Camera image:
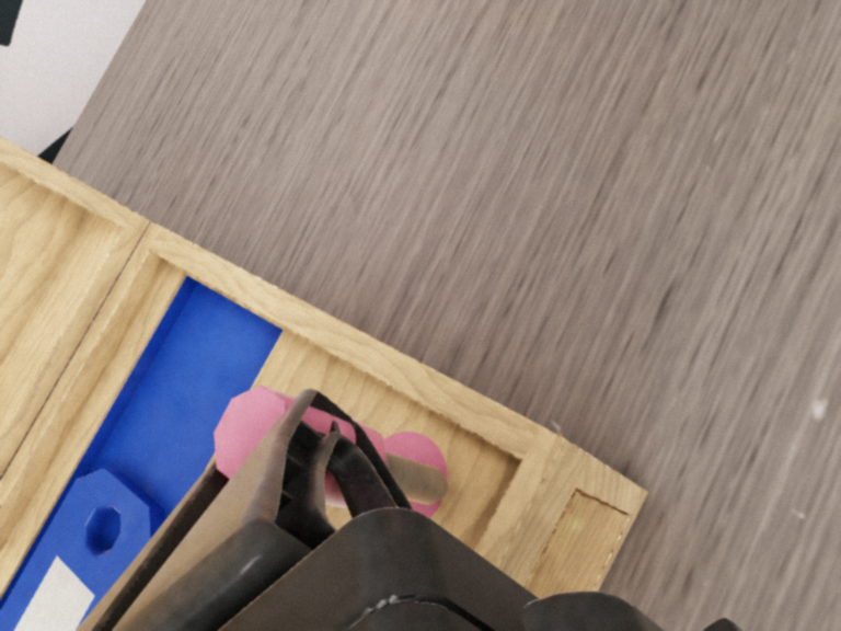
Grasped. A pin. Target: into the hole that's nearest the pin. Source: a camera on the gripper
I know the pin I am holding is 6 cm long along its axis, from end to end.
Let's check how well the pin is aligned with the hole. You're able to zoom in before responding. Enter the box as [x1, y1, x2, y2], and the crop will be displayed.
[340, 411, 560, 631]
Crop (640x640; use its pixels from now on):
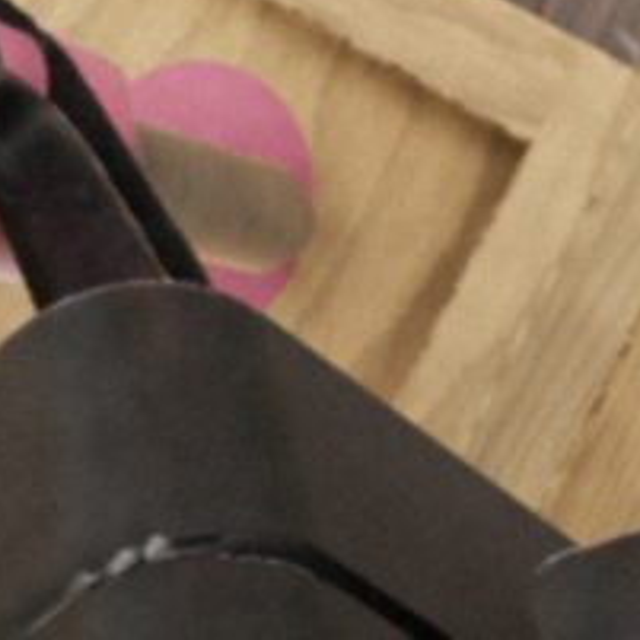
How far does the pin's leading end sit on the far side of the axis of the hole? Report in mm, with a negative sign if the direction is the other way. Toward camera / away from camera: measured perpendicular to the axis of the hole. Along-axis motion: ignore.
-9.8
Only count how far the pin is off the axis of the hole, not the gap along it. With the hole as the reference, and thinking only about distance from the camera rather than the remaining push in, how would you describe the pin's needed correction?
Further from the camera
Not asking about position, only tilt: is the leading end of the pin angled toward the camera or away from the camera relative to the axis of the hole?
toward
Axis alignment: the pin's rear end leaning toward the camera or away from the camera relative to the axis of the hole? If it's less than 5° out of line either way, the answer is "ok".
ok
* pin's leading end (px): (287, 224)
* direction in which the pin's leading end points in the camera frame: [0.51, 0.31, 0.80]
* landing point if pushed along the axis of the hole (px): (295, 227)
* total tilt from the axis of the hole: 4°
